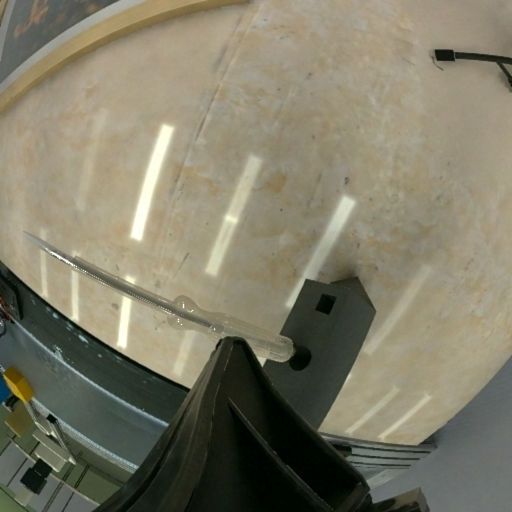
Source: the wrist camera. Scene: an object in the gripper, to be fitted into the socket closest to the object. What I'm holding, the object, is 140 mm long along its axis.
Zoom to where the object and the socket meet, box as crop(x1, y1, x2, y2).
crop(200, 290, 330, 420)
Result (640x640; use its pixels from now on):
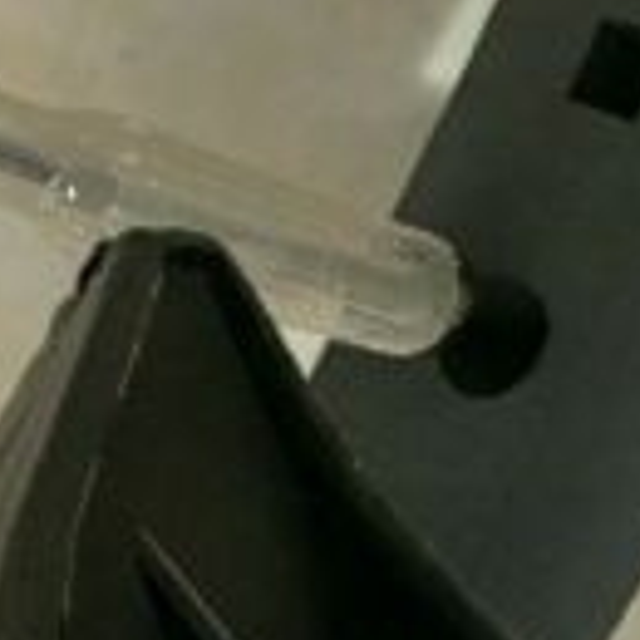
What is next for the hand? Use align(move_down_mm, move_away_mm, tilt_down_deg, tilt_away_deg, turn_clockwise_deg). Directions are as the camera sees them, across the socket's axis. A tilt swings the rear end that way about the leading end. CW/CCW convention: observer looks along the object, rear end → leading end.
align(1.7, -4.2, -2, 1, 0)
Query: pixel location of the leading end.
(442, 303)
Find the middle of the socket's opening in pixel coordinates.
(491, 335)
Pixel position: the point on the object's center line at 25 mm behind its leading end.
(295, 257)
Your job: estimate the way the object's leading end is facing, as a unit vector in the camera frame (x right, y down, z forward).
[0.69, 0.45, 0.56]
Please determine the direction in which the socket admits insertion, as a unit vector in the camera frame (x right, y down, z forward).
[0.70, 0.47, 0.54]
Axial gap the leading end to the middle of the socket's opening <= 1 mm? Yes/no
no
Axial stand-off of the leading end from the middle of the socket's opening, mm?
5.6 mm
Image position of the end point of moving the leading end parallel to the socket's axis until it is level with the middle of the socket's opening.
(470, 313)
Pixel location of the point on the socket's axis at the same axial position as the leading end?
(463, 325)
